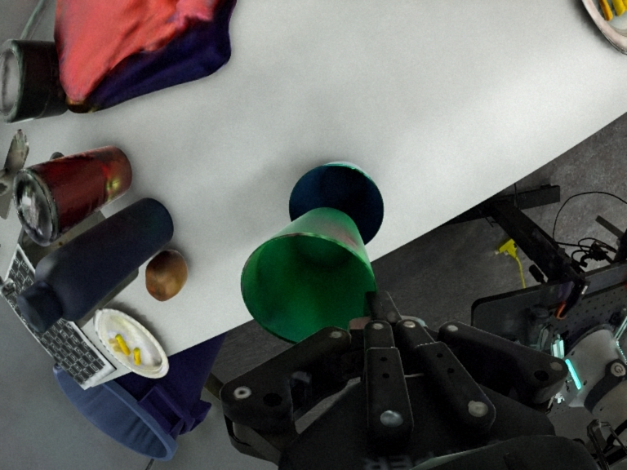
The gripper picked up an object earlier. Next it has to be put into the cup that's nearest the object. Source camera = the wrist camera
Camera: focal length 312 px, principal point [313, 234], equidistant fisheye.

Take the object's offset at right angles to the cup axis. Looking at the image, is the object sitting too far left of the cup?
Yes
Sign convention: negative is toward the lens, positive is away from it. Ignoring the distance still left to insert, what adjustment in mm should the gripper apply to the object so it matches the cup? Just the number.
-16
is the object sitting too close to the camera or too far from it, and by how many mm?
too far from the camera, 16 mm
